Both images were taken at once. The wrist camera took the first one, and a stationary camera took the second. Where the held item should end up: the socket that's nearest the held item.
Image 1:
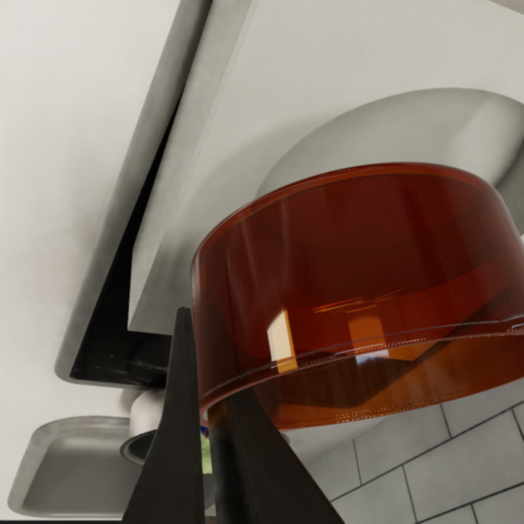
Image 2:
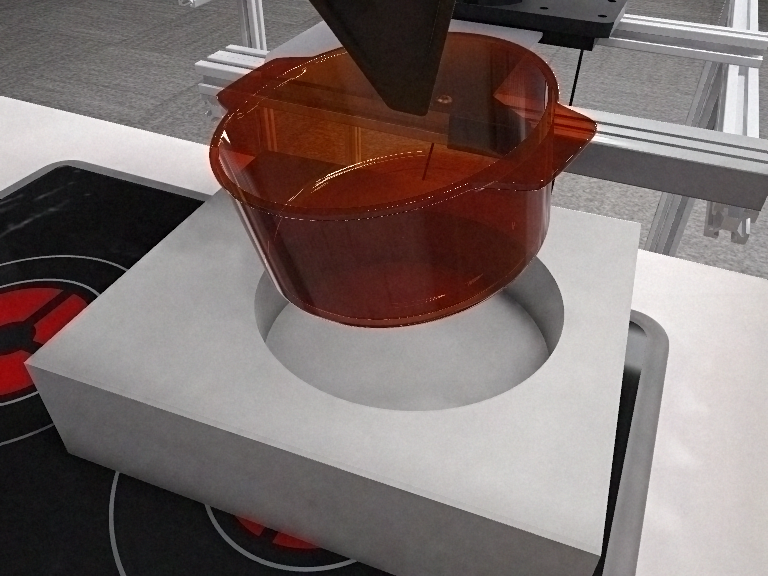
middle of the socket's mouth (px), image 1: x=399, y=217
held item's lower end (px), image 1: x=341, y=248
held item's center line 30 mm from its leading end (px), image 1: x=368, y=358
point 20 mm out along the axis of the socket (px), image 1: x=418, y=276
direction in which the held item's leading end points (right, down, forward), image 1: [-0.15, -0.89, 0.42]
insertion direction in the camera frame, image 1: [-0.09, -0.80, 0.60]
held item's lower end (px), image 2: x=404, y=229
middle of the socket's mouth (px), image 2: x=408, y=291
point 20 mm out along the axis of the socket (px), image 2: x=411, y=230
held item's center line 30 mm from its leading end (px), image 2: x=384, y=137
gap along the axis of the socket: 8.5 mm
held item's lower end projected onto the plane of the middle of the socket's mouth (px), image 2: x=403, y=253
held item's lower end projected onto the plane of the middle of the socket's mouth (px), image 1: x=336, y=223
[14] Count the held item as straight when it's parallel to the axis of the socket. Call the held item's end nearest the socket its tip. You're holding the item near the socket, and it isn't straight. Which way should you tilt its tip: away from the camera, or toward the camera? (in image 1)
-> away
